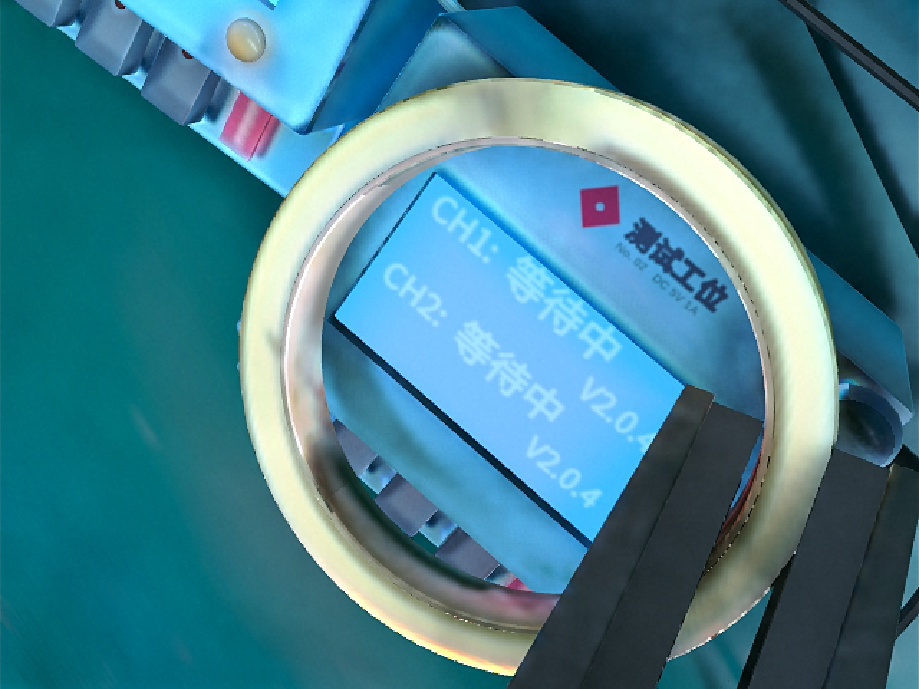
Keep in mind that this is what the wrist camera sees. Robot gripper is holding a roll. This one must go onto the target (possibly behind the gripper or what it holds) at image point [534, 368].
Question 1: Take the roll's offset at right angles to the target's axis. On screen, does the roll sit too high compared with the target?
Yes

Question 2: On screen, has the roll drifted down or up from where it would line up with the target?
Up

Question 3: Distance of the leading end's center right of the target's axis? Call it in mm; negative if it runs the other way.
+3

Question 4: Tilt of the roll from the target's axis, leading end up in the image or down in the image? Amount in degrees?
7° down

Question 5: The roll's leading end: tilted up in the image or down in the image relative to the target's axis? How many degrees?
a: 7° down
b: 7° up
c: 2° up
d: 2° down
a

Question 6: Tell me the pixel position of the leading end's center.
(527, 379)

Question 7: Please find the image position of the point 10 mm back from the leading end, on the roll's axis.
(509, 395)

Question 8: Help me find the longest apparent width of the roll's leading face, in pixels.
585

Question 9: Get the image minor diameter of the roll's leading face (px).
541

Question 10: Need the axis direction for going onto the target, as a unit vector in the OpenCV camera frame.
[0.35, -0.33, 0.88]

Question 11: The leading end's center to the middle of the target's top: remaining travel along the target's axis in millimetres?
14 mm

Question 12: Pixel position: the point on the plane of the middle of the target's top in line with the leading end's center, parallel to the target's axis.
(550, 349)
